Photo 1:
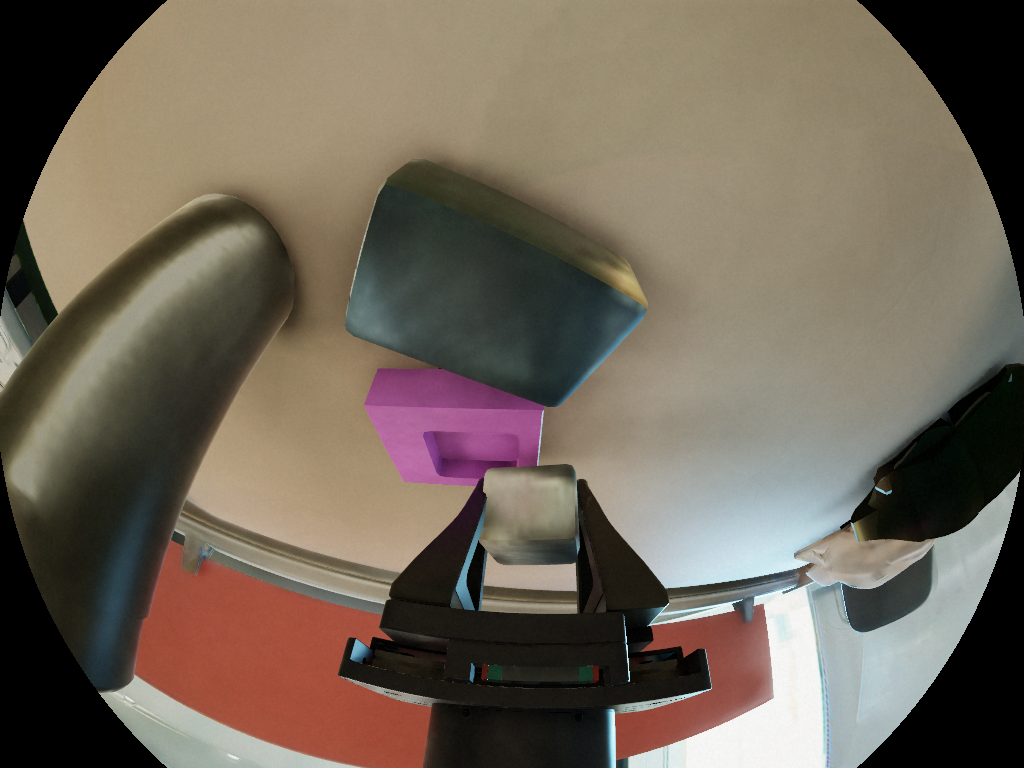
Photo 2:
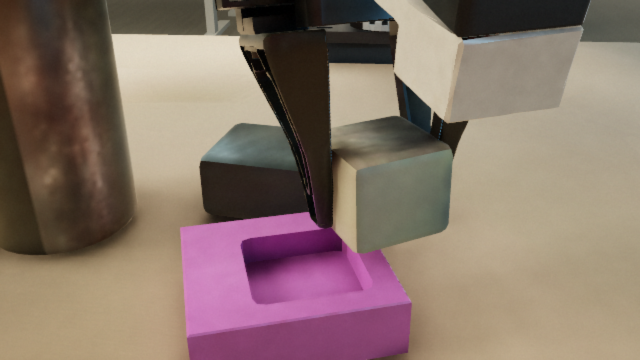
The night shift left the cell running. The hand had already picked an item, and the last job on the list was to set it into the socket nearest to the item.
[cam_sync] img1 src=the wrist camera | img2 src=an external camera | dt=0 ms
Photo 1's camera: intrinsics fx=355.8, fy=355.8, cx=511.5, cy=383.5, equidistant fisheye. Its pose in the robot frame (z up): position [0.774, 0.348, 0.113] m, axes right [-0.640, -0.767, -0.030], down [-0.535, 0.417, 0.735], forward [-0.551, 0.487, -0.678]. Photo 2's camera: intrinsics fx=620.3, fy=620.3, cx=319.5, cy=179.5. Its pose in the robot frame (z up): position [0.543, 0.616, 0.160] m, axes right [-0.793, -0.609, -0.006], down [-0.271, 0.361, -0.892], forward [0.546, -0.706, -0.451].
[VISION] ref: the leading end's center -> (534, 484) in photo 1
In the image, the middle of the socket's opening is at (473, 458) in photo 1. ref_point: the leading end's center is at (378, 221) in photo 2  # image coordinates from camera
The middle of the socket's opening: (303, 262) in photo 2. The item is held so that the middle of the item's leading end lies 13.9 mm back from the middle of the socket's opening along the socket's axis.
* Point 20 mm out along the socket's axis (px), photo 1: (470, 494)
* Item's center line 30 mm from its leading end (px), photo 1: (532, 544)
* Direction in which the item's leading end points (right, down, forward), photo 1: [0.06, -0.72, 0.69]
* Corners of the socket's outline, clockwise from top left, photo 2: (239, 239), (344, 226), (376, 288), (253, 306)
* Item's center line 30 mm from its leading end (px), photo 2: (379, 150)
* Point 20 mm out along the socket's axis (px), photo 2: (302, 217)
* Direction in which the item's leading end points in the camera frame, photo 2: [0.03, 0.90, 0.44]
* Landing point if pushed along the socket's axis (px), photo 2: (377, 251)
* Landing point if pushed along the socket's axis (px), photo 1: (534, 459)
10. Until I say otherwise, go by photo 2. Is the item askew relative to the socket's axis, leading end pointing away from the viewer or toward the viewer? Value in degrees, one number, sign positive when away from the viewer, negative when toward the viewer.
0
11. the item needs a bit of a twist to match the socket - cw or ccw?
cw
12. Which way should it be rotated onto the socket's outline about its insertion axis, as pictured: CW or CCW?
CW
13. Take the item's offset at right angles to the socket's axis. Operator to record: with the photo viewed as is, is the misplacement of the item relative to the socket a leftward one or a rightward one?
Rightward
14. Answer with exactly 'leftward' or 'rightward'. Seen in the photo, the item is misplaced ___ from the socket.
rightward
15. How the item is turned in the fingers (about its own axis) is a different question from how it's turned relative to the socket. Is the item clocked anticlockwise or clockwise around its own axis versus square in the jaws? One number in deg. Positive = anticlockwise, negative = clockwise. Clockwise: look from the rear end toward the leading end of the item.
8
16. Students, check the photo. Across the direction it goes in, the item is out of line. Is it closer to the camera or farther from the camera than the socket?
Farther
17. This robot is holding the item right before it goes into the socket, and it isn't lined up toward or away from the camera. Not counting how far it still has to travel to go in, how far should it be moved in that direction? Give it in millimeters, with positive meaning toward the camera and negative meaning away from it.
+8.2 mm
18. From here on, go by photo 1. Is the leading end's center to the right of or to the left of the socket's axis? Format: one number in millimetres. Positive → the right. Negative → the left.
29.9
